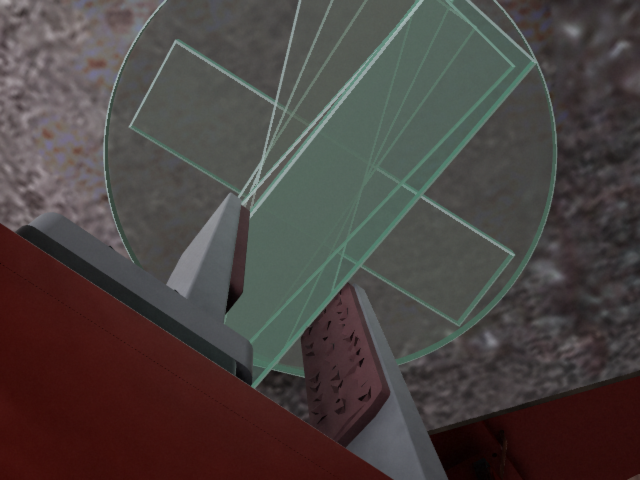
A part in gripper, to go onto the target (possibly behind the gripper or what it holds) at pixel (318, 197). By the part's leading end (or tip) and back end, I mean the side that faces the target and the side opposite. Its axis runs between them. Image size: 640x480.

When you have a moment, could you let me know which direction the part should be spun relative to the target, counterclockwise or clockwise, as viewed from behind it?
Clockwise
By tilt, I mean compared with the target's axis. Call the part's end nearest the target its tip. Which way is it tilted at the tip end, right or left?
left
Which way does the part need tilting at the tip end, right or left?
Right
